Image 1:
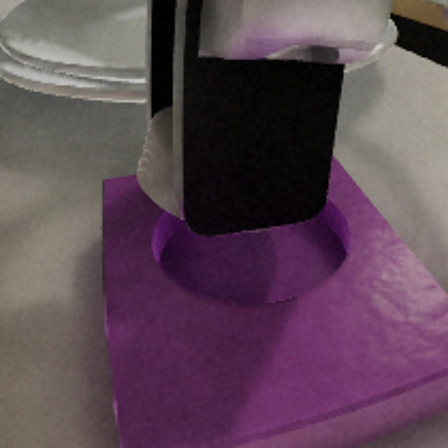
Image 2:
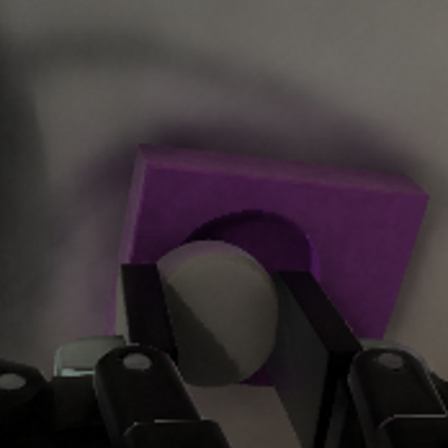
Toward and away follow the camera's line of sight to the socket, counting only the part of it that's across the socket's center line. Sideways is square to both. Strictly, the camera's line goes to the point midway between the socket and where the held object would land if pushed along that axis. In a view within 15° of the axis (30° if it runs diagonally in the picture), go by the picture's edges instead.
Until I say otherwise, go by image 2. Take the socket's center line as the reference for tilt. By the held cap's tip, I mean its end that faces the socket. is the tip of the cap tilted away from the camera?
yes
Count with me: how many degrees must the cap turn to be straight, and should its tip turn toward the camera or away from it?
15 degrees, toward the camera.
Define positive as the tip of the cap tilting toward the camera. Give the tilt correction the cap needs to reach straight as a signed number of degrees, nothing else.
15
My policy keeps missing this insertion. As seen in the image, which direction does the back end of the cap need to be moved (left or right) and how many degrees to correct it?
Left, 8 degrees
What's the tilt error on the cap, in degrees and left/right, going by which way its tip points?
8° left
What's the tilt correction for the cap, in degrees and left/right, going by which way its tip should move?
8° right
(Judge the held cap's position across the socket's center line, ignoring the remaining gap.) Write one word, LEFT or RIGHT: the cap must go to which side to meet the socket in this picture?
RIGHT
